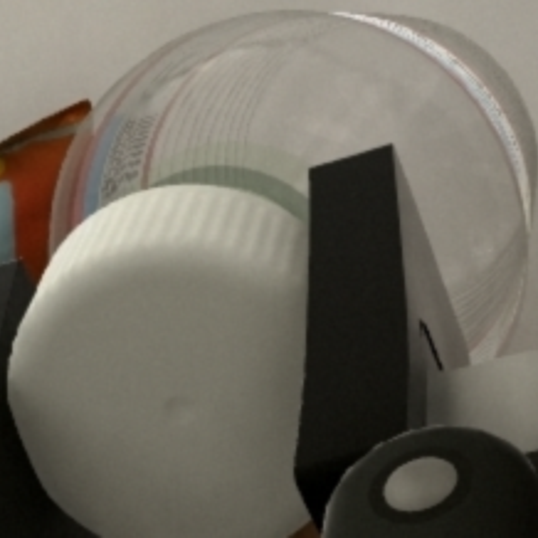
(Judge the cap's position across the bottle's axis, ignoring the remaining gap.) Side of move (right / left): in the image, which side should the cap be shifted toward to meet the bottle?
Left
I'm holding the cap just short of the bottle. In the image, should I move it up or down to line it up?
down
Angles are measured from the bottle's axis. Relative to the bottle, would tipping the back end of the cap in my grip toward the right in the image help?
No
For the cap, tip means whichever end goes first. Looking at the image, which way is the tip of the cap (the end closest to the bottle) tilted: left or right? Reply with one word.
left
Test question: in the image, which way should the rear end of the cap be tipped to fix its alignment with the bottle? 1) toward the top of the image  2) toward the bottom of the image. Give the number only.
1
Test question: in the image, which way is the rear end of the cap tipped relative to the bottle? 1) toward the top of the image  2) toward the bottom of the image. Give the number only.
2
